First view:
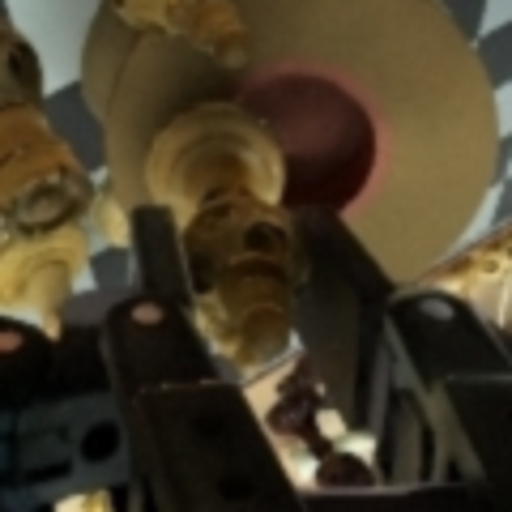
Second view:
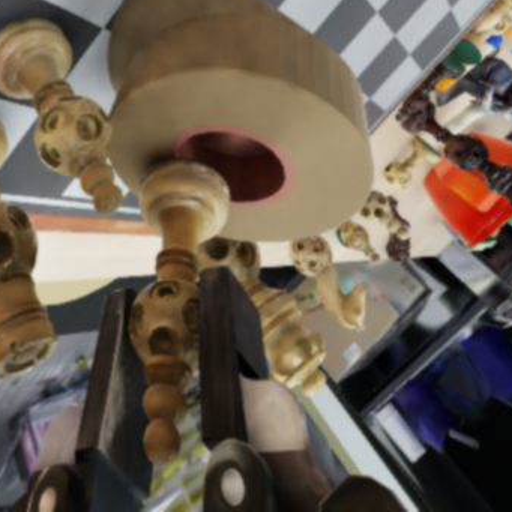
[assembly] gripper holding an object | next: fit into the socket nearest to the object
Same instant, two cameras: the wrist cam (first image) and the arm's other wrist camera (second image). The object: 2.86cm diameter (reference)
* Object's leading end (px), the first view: [213, 163]
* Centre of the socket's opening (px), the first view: [293, 150]
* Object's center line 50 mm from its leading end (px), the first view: [251, 278]
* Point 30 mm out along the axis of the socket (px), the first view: [299, 216]
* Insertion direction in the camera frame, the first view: [0.17, -0.38, 0.91]
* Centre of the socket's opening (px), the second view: [228, 169]
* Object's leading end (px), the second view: [184, 189]
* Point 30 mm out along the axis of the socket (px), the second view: [215, 264]
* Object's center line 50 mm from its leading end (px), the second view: [169, 360]
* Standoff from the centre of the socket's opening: 3.2 mm
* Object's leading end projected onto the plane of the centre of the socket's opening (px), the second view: [186, 181]
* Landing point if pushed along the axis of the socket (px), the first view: [214, 157]
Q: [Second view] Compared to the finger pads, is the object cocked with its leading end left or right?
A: Right
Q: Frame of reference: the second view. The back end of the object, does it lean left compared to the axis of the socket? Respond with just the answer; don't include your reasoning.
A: No
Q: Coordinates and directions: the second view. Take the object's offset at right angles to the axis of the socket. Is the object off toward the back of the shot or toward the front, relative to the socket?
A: Toward the back
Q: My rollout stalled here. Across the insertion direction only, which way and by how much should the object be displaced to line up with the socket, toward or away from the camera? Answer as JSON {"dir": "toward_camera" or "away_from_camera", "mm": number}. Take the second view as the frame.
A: {"dir": "toward_camera", "mm": 11.2}
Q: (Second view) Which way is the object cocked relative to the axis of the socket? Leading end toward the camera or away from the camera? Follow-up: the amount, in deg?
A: Away, 8 degrees
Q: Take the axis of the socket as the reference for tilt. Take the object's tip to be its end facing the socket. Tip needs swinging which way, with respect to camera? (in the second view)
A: Toward the camera.
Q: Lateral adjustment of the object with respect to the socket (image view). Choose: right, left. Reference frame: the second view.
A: Right
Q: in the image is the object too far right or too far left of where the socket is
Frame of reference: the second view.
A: too far left
